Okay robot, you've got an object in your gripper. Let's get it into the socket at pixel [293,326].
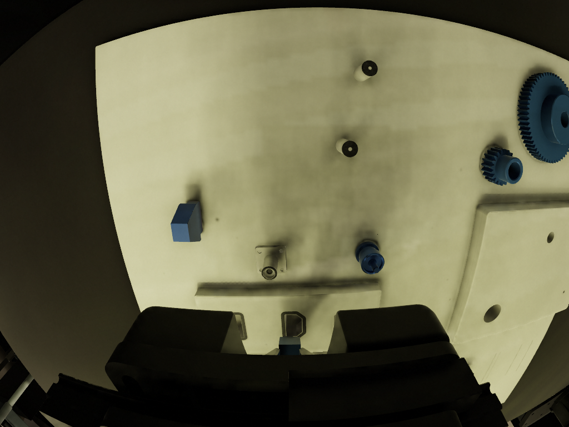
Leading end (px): (290, 347)
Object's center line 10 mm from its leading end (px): (290, 352)
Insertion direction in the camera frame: [0.02, -0.31, 0.95]
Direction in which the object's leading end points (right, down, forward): [0.02, 0.17, 0.99]
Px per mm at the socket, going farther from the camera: 1.2
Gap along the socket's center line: 7.3 mm
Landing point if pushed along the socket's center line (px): (290, 340)

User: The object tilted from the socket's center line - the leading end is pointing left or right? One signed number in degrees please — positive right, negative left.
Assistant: 0

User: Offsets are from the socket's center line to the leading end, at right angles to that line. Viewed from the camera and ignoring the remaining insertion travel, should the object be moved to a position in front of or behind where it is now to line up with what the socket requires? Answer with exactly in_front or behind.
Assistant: in_front

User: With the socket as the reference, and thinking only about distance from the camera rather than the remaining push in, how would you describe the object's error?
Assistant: Further from the camera than the target

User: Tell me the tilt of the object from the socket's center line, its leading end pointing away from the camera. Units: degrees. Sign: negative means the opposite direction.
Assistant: 28
